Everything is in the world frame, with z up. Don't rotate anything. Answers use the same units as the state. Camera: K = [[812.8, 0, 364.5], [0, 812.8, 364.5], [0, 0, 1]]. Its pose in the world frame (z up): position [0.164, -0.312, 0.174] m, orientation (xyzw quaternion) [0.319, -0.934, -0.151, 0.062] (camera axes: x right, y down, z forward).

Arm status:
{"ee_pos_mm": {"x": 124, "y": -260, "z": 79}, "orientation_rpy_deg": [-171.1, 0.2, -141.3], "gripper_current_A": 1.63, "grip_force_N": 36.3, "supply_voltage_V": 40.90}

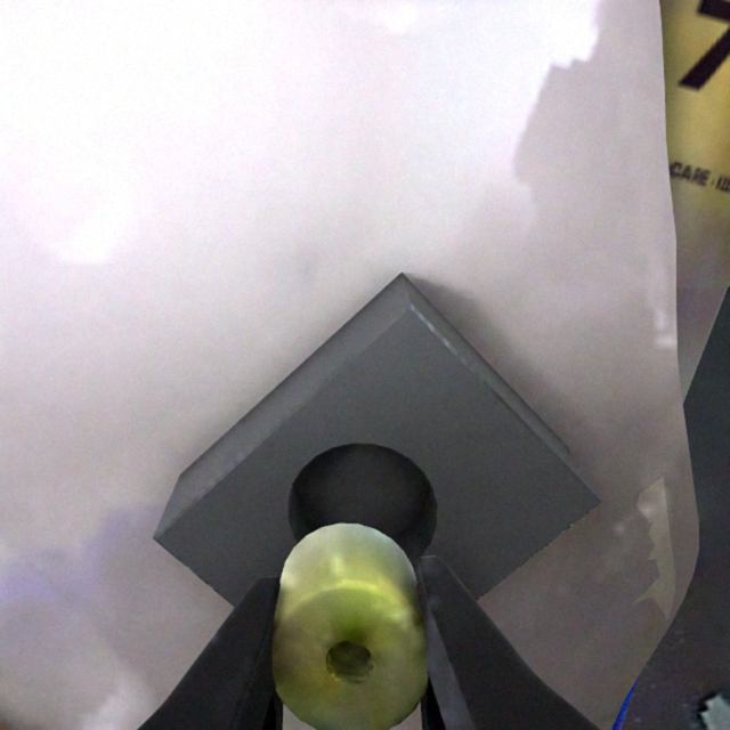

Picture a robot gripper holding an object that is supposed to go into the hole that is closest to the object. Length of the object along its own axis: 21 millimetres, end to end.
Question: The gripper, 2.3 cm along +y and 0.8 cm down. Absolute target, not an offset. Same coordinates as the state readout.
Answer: {"x": 124, "y": -237, "z": 71}

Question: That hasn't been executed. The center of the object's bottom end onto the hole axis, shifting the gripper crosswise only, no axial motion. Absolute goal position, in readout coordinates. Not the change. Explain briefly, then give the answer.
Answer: Now at {"x": 124, "y": -260, "z": 79}
Move by {"x": -2, "y": -1, "z": 0}
x: 124 - 2 = 122
y: -260 - 1 = -261
z: 79 + 0 = 79
Answer: {"x": 122, "y": -261, "z": 79}
